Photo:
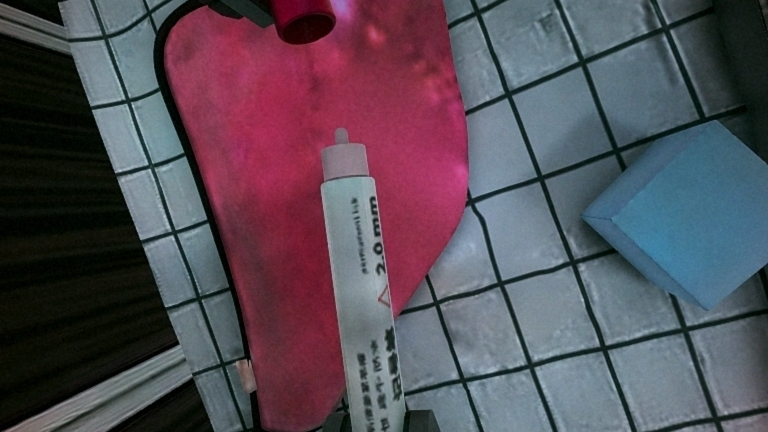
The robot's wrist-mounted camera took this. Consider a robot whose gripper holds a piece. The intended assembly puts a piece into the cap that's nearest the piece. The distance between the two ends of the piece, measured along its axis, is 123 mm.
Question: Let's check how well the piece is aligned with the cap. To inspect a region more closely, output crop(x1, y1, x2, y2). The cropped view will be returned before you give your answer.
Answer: crop(130, 0, 490, 360)
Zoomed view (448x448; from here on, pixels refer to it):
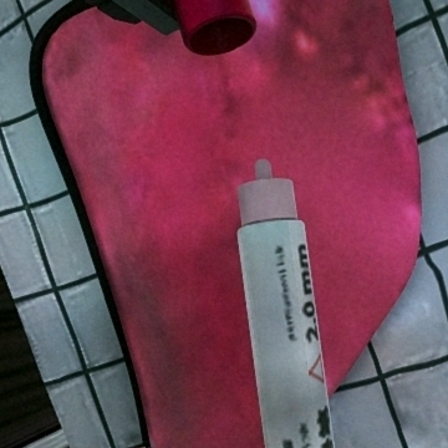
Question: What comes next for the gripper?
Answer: Tilt the piece's back end 10 degrees to the right, pivoting on its leading end. Shift the piece 4.5 mm nearer to the camera. Then guide it straight in.
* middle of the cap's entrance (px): (221, 36)
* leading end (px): (261, 159)
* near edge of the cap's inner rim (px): (216, 20)
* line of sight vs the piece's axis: 74 degrees
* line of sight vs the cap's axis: 63 degrees
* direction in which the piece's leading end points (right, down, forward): [-0.14, -0.99, 0.04]
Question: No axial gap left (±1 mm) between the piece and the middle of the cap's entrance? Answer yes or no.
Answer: no
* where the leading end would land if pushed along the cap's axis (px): (224, 46)
